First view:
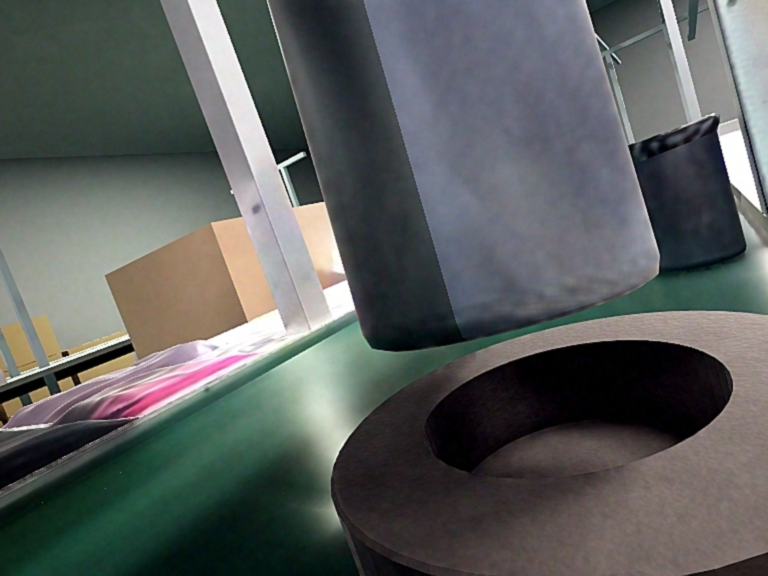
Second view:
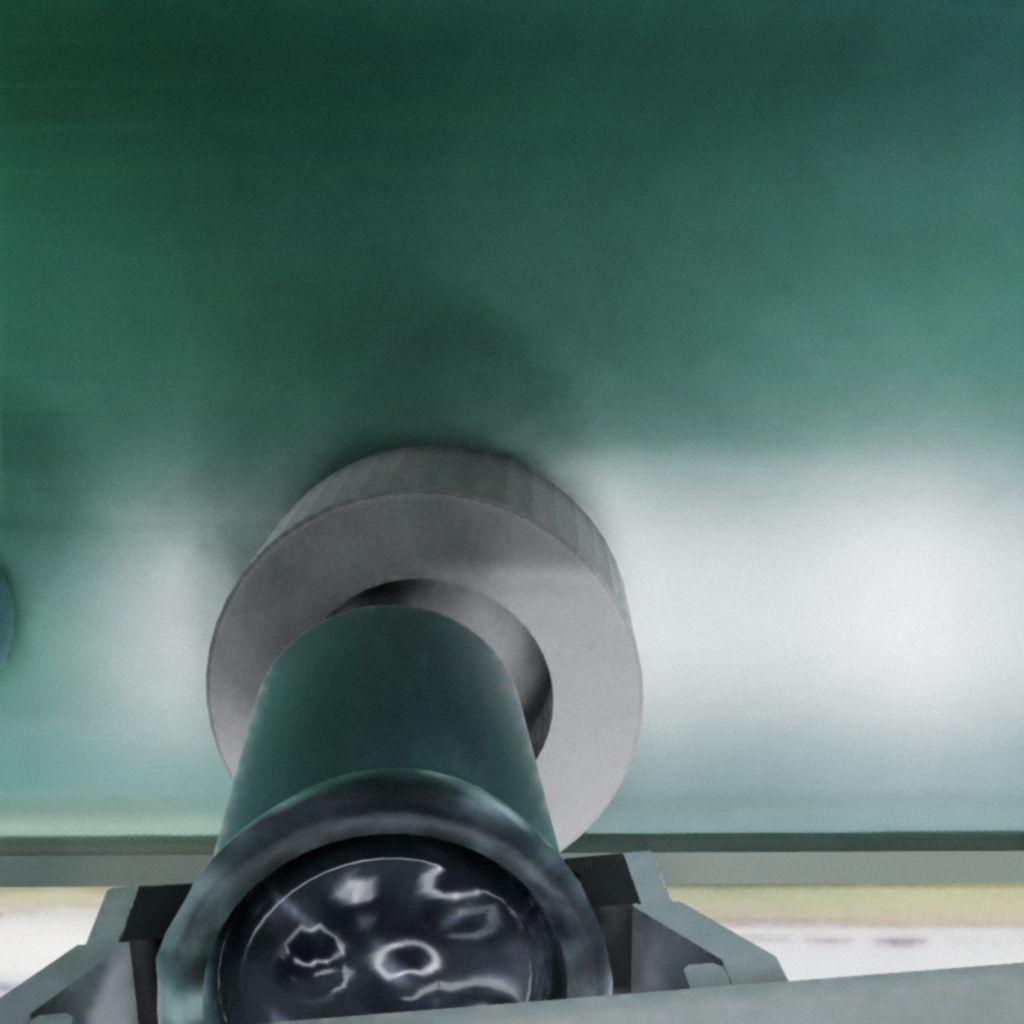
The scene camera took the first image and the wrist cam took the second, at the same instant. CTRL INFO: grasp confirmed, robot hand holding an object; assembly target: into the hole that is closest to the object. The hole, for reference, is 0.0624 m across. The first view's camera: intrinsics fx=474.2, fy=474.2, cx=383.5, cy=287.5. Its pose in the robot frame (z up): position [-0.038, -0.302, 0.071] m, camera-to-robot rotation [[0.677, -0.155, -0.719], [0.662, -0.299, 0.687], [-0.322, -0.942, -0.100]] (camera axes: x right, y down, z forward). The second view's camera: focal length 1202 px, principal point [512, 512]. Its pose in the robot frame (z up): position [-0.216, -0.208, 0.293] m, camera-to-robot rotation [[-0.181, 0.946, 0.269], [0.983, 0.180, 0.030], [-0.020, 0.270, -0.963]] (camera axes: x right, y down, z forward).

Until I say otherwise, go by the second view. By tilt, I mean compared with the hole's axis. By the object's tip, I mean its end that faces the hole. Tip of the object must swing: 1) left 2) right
2
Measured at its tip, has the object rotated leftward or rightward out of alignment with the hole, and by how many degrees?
Leftward, 6°
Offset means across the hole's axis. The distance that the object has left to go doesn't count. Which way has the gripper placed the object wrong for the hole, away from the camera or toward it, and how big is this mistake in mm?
Toward the camera, 2.3 mm.
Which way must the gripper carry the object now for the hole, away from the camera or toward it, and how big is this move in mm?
Away from the camera, 2.3 mm.
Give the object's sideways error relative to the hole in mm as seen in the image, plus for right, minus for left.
-6.6 mm
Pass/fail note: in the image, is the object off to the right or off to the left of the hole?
Off to the left
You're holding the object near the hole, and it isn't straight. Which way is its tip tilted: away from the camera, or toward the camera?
away
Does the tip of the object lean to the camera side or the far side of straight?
It leans to the far side, by 3°.
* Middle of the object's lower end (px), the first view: [505, 313]
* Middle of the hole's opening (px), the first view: [559, 394]
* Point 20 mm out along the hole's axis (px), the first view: [532, 308]
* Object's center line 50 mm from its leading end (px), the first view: [439, 84]
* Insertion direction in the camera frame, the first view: [0.32, 0.94, 0.10]
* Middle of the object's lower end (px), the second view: [388, 725]
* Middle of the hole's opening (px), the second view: [423, 701]
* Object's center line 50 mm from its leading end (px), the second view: [388, 839]
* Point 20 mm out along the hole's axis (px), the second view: [415, 738]
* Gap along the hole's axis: 21.6 mm
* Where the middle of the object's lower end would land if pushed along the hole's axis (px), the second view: [399, 686]
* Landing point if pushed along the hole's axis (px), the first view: [535, 408]
